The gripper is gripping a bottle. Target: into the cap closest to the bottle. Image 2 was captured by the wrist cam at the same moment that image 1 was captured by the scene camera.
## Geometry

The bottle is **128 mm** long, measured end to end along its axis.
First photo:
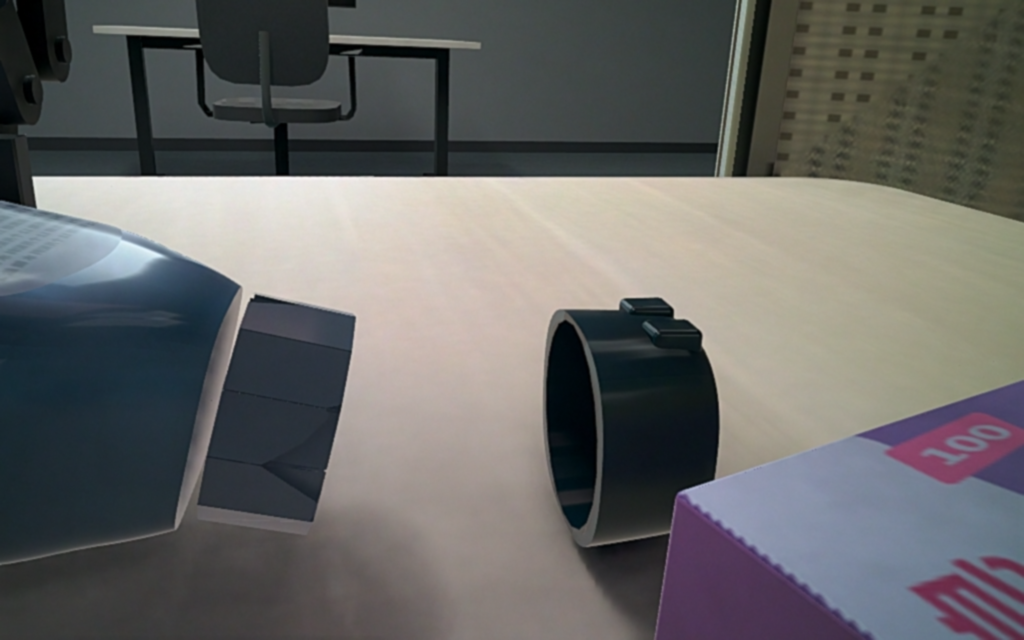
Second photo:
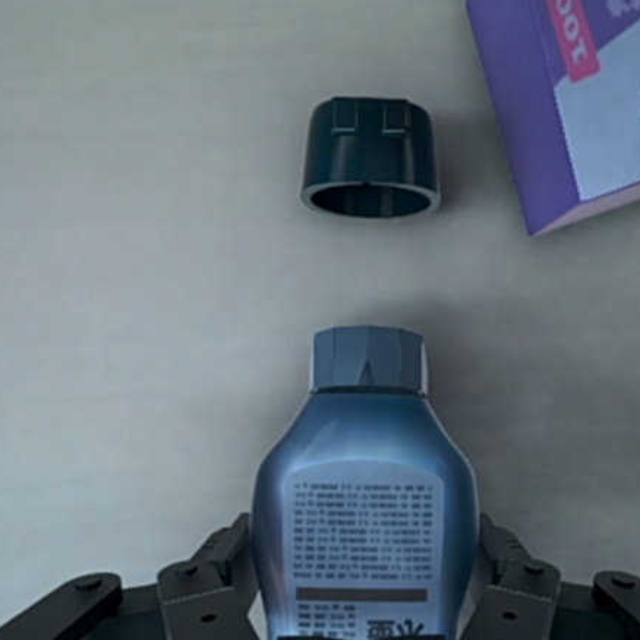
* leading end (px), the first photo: [331, 420]
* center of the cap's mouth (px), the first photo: [568, 423]
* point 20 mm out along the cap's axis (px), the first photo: [449, 429]
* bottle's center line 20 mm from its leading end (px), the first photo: [200, 395]
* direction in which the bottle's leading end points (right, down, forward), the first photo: [0.94, 0.22, 0.25]
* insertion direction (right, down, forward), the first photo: [0.98, -0.03, 0.18]
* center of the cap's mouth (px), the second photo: [371, 202]
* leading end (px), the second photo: [368, 341]
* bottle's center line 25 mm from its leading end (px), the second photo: [367, 424]
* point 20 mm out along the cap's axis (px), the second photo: [370, 276]
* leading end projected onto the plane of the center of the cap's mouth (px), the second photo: [370, 200]
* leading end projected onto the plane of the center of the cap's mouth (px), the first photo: [568, 408]
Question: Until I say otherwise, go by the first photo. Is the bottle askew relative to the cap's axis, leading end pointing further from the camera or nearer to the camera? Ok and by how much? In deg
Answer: further, 7°
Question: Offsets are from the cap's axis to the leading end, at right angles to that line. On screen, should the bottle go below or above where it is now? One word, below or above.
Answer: below
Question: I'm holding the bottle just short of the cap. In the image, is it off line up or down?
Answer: up
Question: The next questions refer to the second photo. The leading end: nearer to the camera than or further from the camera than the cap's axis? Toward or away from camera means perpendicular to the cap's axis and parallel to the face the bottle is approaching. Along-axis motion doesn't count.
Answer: nearer
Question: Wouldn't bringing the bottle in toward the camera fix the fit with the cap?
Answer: No
